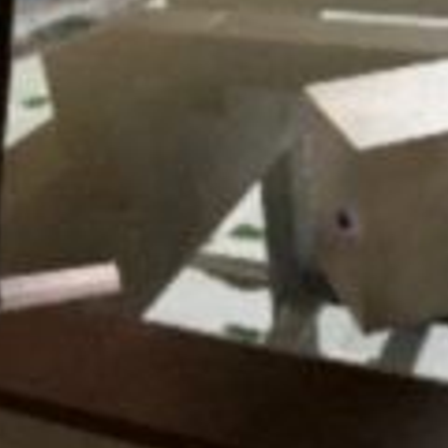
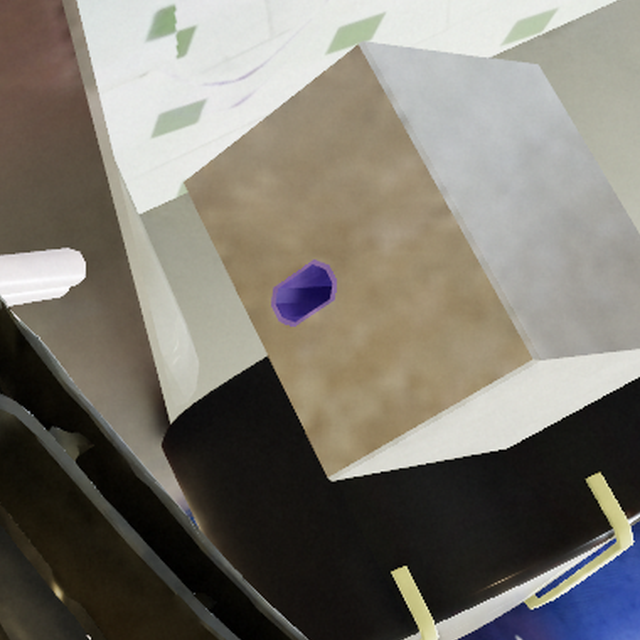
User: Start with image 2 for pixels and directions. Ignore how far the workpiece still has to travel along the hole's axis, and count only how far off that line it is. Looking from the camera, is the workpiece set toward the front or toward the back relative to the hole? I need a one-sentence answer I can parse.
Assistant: It is set toward the front.

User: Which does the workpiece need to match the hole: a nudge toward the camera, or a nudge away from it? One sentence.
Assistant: It needs a nudge away from the camera.

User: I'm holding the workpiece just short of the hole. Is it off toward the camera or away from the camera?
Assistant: It's off toward the camera.

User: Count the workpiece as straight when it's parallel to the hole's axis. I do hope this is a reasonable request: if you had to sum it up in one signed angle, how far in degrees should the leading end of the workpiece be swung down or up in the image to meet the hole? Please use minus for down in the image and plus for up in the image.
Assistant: -4°

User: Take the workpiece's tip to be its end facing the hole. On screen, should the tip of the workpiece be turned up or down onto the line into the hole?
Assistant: down

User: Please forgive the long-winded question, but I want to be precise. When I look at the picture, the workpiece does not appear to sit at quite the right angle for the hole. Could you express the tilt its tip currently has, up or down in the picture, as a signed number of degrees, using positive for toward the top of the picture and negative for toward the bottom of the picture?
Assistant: +4°

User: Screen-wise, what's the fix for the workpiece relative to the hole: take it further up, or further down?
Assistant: Take it further down on the screen.
